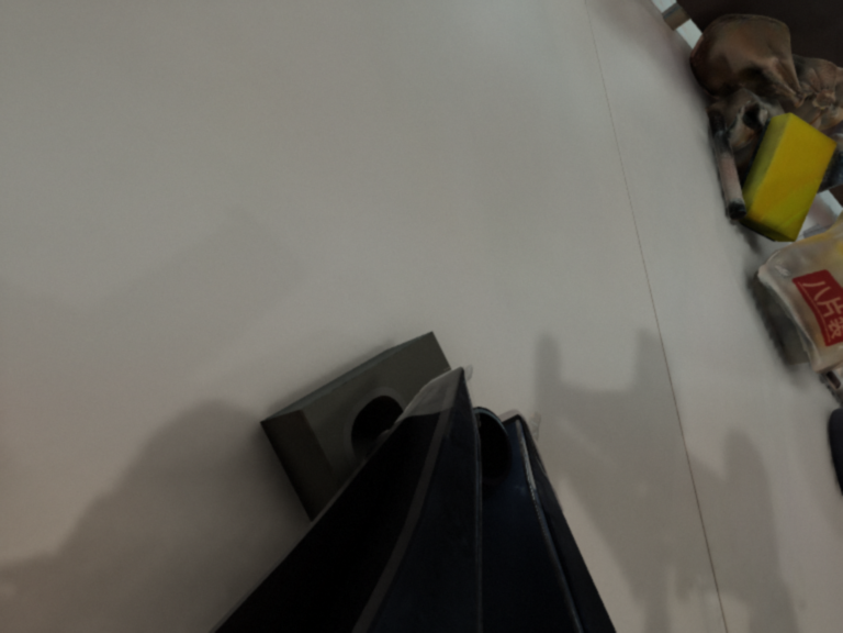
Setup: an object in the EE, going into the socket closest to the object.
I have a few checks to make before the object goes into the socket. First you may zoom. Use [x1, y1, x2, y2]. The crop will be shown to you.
[280, 330, 580, 630]
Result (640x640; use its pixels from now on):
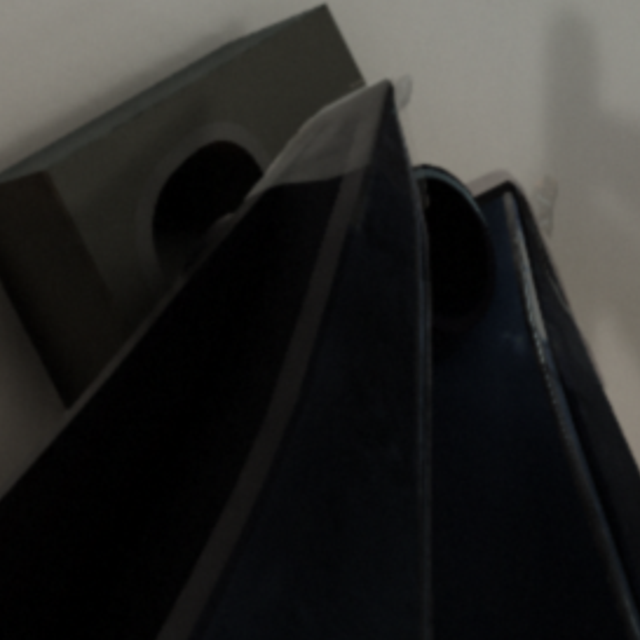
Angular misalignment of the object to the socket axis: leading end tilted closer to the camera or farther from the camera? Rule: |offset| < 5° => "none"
none
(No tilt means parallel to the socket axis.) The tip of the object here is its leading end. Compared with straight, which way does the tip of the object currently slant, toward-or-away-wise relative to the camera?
Toward the camera
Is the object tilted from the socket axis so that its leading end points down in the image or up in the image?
down
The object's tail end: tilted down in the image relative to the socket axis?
no
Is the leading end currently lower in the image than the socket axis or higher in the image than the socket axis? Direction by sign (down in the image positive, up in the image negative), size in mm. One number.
+8
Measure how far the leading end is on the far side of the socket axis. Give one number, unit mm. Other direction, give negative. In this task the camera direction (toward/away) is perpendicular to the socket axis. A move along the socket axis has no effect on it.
-4
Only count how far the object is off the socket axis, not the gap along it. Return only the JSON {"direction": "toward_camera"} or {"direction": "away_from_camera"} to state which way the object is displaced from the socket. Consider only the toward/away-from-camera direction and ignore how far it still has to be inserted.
{"direction": "toward_camera"}
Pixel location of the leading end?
(233, 292)
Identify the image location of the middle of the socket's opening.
(221, 223)
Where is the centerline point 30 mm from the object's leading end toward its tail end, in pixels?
(438, 239)
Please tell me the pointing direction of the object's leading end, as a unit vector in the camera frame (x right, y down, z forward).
[-0.66, 0.37, 0.66]
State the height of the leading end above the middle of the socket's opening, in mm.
7 mm
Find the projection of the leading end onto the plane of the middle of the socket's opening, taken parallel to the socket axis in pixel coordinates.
(197, 295)
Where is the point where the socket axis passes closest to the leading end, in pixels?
(257, 217)
